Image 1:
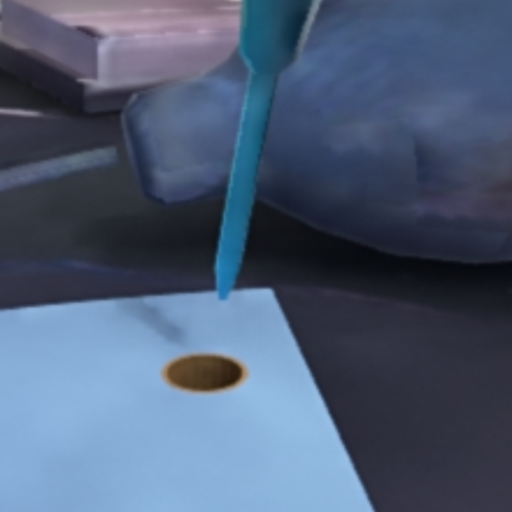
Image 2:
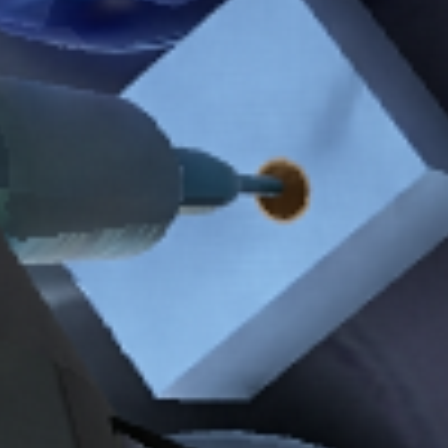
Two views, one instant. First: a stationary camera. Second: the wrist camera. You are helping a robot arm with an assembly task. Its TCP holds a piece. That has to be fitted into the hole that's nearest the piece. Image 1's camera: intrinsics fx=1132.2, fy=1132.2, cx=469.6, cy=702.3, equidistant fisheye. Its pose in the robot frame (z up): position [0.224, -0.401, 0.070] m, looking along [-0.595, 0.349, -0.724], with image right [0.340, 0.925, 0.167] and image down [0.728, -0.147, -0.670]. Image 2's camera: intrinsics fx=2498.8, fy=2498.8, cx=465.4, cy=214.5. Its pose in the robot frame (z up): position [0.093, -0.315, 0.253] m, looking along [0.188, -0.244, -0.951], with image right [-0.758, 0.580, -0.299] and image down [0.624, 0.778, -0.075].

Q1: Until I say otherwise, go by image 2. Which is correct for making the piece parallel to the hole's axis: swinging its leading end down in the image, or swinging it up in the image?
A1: down
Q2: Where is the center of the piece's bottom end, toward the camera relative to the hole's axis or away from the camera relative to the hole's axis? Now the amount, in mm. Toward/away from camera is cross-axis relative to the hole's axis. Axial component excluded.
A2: toward, 2.1 mm
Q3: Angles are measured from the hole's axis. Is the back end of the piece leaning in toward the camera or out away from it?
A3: toward
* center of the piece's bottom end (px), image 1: (222, 298)
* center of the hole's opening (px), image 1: (204, 372)
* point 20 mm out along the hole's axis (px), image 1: (217, 121)
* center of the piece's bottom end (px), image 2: (281, 186)
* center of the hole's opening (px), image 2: (282, 190)
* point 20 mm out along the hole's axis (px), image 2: (201, 171)
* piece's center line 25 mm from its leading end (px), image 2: (197, 181)
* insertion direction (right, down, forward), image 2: [0.30, 0.08, 0.95]
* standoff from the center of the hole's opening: 5.4 mm
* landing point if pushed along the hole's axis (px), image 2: (302, 191)
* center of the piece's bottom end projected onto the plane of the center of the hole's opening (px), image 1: (219, 360)
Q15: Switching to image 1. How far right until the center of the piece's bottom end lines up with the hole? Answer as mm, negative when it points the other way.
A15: -1.1
